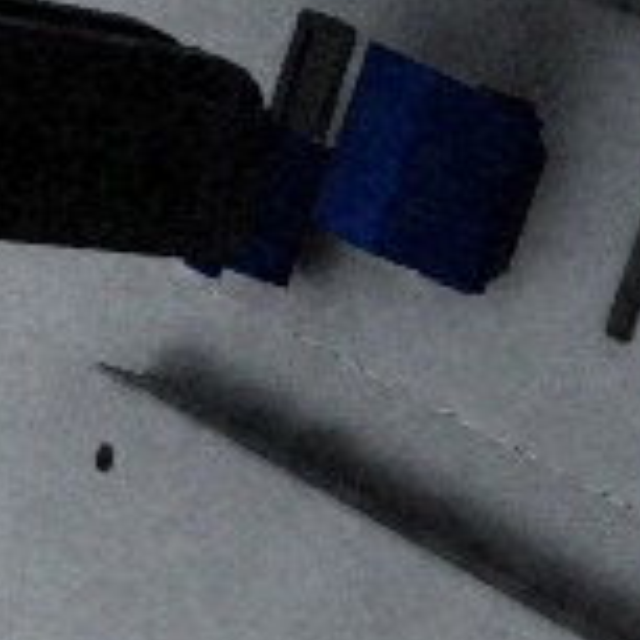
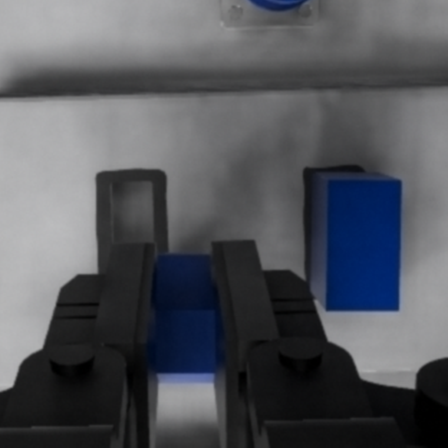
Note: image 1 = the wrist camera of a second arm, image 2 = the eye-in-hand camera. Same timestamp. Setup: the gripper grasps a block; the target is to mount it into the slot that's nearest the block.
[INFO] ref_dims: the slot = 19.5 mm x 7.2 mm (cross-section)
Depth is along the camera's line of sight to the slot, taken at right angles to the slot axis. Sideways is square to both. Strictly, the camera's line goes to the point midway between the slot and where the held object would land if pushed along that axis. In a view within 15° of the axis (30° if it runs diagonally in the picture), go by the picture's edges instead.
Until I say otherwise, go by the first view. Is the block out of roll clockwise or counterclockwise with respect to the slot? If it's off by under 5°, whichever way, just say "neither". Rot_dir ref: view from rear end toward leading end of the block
neither
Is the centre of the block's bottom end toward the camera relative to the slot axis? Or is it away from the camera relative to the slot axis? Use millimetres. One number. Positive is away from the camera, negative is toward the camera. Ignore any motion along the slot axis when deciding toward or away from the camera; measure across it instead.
-8.0
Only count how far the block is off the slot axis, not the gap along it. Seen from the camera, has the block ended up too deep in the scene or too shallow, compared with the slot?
Too shallow
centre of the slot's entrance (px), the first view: [301, 110]
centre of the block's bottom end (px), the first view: [295, 212]
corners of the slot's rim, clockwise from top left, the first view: [308, 26], [342, 40], [293, 195], [260, 179]
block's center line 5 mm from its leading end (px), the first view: [258, 198]
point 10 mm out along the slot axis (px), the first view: [228, 80]
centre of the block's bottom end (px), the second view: [183, 304]
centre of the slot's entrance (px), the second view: [132, 237]
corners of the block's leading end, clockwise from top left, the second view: [165, 252], [202, 252], [202, 355], [165, 355]
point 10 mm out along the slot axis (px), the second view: [131, 246]
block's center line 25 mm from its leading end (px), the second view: [185, 340]
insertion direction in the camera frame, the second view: [-0.06, -0.05, 1.00]
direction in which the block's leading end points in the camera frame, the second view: [-0.03, -0.05, 1.00]
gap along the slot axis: 2.5 mm
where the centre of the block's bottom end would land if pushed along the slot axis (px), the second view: [183, 301]
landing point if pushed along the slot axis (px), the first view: [313, 218]
